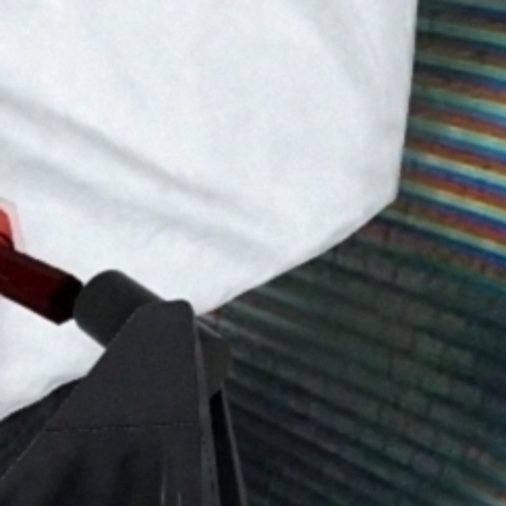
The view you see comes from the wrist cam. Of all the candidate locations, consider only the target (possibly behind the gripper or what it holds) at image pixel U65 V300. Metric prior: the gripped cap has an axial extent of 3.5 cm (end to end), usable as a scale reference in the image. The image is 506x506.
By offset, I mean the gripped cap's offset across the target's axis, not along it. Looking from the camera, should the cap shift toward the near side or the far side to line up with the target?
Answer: Near side
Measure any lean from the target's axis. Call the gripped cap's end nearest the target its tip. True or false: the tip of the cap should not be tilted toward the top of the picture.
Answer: True
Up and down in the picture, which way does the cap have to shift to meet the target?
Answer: Down
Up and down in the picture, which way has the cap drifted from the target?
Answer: Up
